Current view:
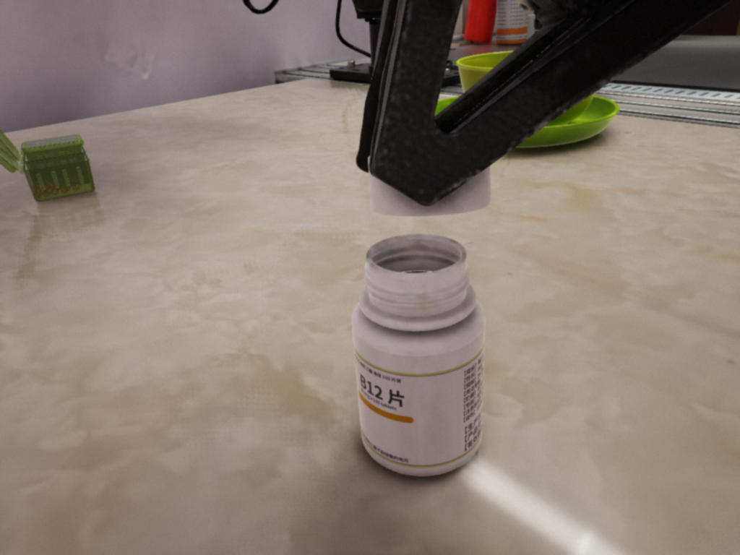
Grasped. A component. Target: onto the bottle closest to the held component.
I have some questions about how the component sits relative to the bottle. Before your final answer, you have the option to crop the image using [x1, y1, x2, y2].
[320, 120, 550, 350]
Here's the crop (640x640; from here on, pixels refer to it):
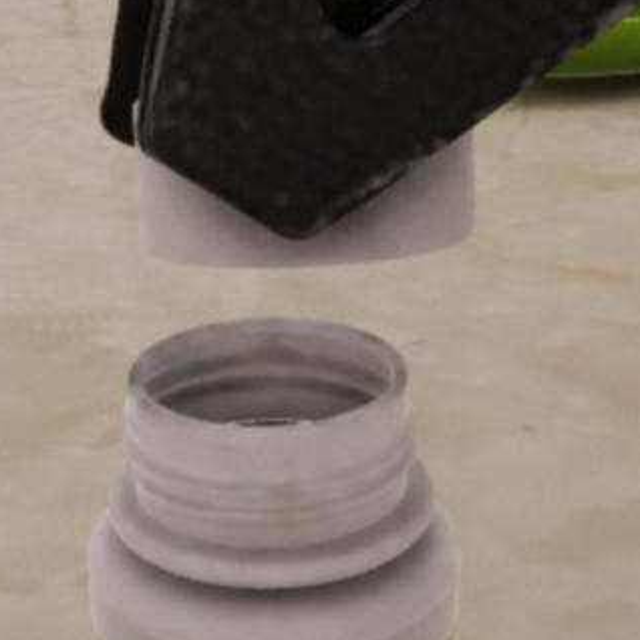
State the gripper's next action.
Swing the component's tail end 11 degrees closer to the camera, pivoting on its leading end. Shift the component 3.7 mm left and 4.0 mm closer to the camera. Then guide it straight on.
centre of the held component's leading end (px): (306, 239)
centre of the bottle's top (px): (266, 369)
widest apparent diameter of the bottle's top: 278 px
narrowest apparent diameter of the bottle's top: 115 px
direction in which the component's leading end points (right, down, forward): [0.07, 0.96, 0.27]
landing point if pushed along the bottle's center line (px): (308, 349)
